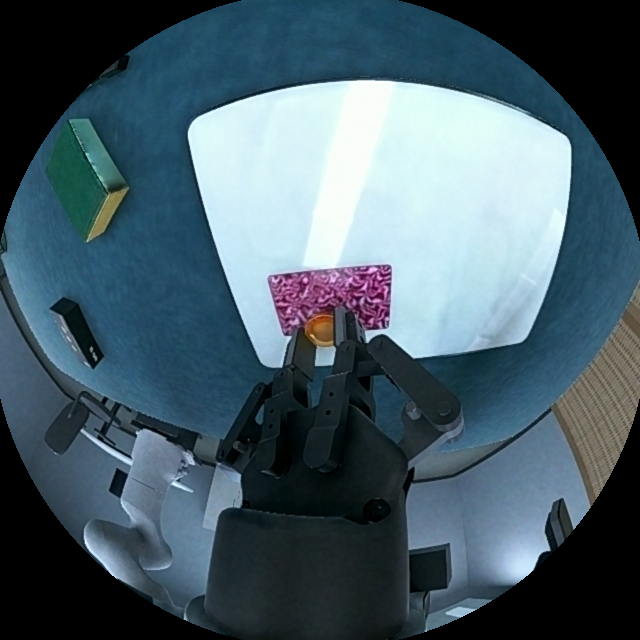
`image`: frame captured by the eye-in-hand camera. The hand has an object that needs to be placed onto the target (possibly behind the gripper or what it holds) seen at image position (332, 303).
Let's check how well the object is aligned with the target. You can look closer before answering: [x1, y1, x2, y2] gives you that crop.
[230, 220, 440, 430]
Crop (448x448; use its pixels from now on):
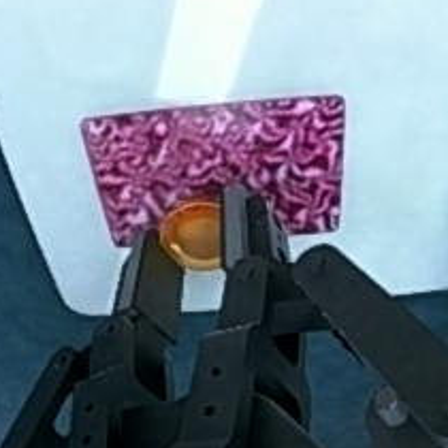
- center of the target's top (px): [218, 179]
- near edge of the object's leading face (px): [204, 196]
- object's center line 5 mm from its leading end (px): [203, 240]
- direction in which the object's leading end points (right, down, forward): [0.05, -0.62, 0.78]
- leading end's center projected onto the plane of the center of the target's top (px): [204, 211]
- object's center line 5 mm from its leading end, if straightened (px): [203, 240]
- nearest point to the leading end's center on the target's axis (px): [218, 198]
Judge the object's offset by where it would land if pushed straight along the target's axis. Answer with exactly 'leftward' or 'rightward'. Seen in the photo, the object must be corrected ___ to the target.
rightward
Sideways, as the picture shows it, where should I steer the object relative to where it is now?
Further right
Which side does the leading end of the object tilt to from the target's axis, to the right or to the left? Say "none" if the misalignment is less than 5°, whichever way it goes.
none
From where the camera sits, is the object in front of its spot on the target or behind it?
behind
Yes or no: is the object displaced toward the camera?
No
